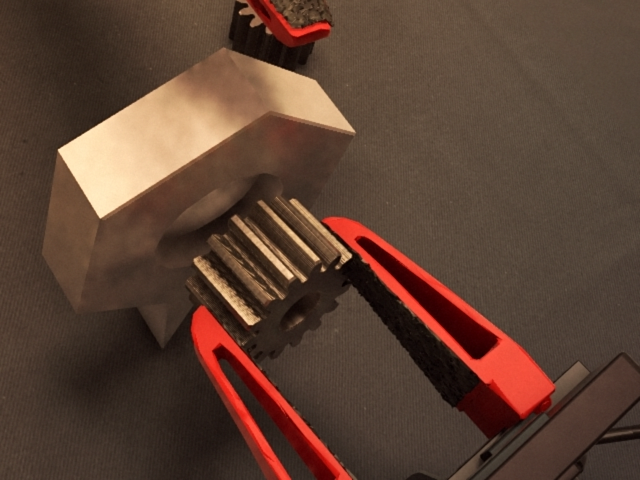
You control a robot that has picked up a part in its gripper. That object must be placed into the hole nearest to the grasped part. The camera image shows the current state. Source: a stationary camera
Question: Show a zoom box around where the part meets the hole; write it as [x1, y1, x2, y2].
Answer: [70, 110, 380, 420]
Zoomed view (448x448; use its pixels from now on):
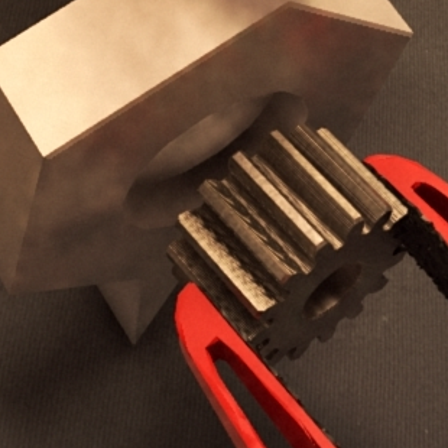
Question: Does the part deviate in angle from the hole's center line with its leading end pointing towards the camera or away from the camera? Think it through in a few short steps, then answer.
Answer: If it were straight, the part would be seen about 70° from end-on
It's seen about 64° from end-on
Its back end leans 70 - 64 = 6° towards the camera, so its leading end points away from the camera
Answer: away
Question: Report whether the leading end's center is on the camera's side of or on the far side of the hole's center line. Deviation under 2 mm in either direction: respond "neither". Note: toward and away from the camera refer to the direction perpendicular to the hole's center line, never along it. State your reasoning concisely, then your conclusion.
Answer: Leading end at (252, 203), hole at (217, 162)
Gap along the axis ≈ 12.7 mm
Pushed straight in, it lands at (219, 154)
Its miss has a component of 6.4 px towards the camera
Scale that way ≈ 1.87 px/mm
Offset = 6.4 / 1.87 = 3.4 mm
Answer: camera's side
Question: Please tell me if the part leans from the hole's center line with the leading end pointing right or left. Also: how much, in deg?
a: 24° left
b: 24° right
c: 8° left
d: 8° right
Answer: c
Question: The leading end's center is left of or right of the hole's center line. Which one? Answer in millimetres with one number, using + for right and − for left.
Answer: 1.2
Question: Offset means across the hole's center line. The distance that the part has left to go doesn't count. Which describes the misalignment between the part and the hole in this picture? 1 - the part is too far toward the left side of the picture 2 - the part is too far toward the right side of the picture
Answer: 2
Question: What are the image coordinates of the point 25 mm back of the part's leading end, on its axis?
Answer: (332, 289)
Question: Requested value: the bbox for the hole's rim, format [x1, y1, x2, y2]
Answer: [122, 91, 308, 228]
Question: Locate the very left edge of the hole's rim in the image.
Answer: (127, 223)
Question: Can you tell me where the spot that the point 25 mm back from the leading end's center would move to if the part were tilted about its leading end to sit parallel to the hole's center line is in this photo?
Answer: (320, 304)
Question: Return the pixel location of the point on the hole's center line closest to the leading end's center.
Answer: (250, 211)
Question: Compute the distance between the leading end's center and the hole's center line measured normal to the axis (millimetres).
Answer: 3.6 mm
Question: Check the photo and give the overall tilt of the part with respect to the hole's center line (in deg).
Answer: 11°
